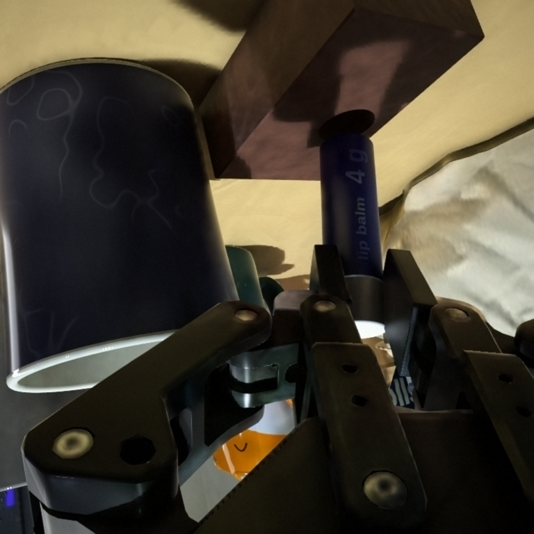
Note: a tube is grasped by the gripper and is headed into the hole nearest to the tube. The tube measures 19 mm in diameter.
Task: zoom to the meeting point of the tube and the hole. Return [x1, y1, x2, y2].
[230, 50, 500, 320]
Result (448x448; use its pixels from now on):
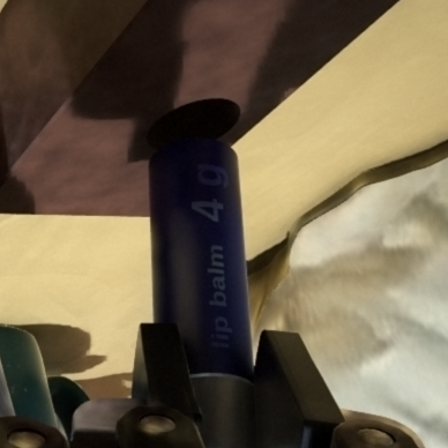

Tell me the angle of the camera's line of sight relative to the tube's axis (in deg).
55

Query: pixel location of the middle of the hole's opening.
[193, 126]

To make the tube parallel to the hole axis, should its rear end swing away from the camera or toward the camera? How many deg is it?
11 degrees away

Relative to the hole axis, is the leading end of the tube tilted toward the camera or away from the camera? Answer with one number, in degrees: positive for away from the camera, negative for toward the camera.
11

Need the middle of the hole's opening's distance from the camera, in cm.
19.8 cm

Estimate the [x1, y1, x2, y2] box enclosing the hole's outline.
[146, 98, 240, 152]

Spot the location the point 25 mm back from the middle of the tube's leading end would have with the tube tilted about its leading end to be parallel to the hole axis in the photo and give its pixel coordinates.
[225, 269]

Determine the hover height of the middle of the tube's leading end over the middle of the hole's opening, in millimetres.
5

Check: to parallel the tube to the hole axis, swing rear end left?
No

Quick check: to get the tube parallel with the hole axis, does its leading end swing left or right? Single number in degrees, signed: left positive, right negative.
11

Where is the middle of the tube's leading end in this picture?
[192, 163]

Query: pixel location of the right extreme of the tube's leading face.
[237, 155]

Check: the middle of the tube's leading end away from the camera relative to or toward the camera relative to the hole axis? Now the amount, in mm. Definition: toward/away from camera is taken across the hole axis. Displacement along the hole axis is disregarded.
6 mm away

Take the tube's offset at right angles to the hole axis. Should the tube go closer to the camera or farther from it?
Closer

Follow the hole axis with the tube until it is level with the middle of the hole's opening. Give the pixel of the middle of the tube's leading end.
[186, 142]

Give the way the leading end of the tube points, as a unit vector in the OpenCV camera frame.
[0.01, -0.92, 0.38]

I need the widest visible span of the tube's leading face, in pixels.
90

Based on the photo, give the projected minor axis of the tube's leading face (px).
51
